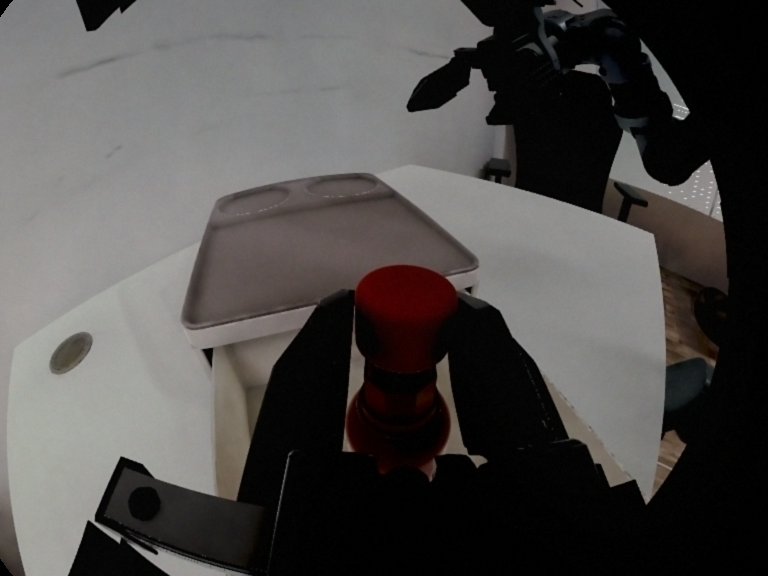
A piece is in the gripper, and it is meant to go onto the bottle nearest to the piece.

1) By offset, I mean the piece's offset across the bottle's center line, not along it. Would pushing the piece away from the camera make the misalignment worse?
Yes

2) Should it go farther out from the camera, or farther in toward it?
Farther in toward the camera, 5.4 mm.

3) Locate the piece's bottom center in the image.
x=402, y=339

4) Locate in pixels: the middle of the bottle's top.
x=400, y=365

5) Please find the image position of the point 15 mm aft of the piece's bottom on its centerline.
x=406, y=301

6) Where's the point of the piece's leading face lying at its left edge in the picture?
x=355, y=335

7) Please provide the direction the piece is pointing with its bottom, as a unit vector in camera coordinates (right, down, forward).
[-0.04, 0.84, 0.54]

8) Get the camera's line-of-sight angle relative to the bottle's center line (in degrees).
41

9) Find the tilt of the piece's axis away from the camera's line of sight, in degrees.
49

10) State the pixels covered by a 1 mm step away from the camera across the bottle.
2.3

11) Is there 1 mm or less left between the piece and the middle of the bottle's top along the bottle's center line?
No

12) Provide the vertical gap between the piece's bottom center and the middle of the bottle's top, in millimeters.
6.7

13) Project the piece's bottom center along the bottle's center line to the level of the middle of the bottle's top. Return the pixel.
x=401, y=353
